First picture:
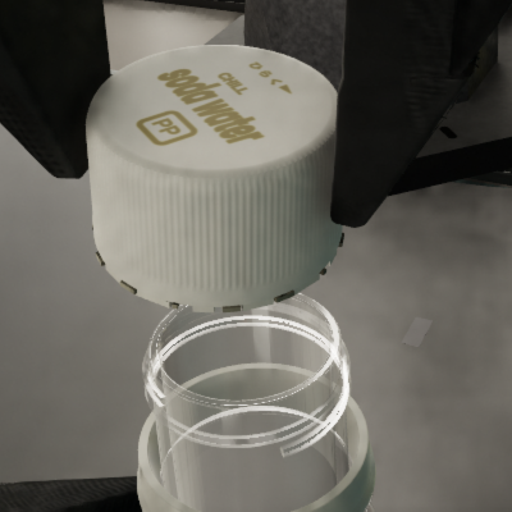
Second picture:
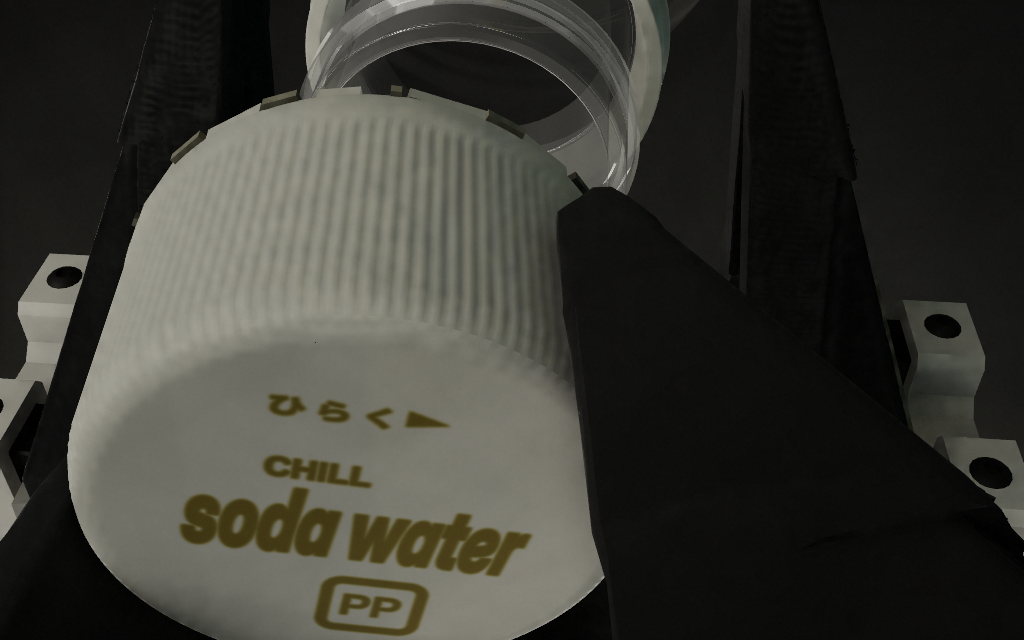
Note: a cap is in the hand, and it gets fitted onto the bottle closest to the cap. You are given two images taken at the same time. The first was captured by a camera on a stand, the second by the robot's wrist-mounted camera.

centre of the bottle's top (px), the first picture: (244, 341)
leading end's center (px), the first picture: (218, 229)
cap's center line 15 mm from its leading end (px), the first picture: (216, 126)
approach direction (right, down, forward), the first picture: [0.07, 0.89, 0.44]
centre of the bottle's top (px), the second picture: (461, 176)
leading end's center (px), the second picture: (378, 292)
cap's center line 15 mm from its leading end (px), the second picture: (363, 475)
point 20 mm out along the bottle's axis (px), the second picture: (424, 360)
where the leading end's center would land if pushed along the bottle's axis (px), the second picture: (411, 166)
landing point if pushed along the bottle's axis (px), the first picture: (228, 326)
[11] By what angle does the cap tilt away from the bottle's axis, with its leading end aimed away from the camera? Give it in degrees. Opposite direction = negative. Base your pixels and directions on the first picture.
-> 6
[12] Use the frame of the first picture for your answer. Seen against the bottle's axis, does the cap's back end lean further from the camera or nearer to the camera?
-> nearer
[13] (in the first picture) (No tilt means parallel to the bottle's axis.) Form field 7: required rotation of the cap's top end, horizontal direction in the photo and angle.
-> Left, 3°
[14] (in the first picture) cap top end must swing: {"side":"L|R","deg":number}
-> {"side":"L","deg":3}
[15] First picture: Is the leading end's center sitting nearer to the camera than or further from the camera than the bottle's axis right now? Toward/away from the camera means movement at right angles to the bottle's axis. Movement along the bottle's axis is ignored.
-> further
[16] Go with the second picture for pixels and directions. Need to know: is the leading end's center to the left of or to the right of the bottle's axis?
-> left
